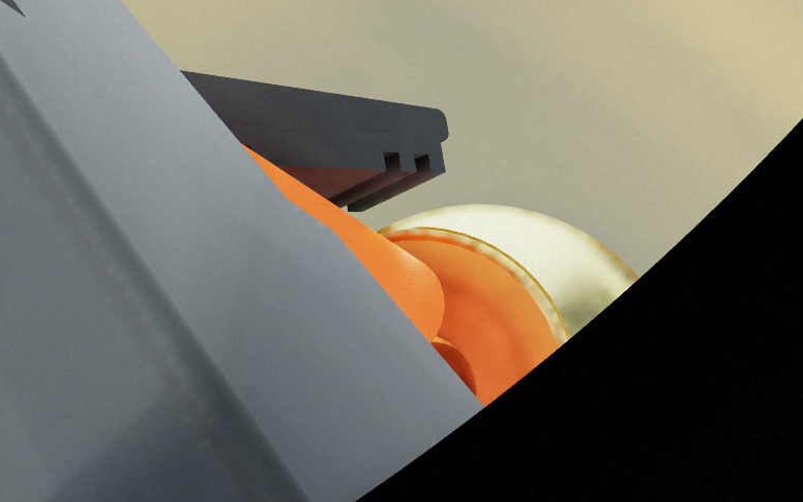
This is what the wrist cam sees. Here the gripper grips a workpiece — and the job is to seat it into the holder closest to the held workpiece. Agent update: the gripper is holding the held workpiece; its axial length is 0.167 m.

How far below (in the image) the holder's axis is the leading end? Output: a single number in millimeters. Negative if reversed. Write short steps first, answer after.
Leading end at (398, 311), holder at (413, 388)
Gap along the axis ≈ 1.9 mm
Pushed straight in, it lands at (401, 313)
Its miss has a component of 74.8 px toward the top of the picture
Scale that way ≈ 9.44 px/mm
Offset = 74.8 / 9.44 = 7.9 mm
Answer: -7.9
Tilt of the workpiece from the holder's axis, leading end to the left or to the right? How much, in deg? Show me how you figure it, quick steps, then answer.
Leading end at (398, 311)
10 mm back along its center line: (357, 288)
If it were straight, that would be at (382, 300)
The difference has a component of 26.4 px to the left
At about 9.8 px/mm, that's 26.4 / 9.8 = 2.7 mm
Its rear end leans asin(2.7 / 10) = 16° that way, so its leading end points to the right
Answer: right, 16°
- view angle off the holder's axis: 9°
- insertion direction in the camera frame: [0.17, 0.28, 0.94]
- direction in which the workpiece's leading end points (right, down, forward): [0.43, 0.38, 0.82]
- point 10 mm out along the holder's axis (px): (398, 382)
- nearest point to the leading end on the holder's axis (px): (410, 387)
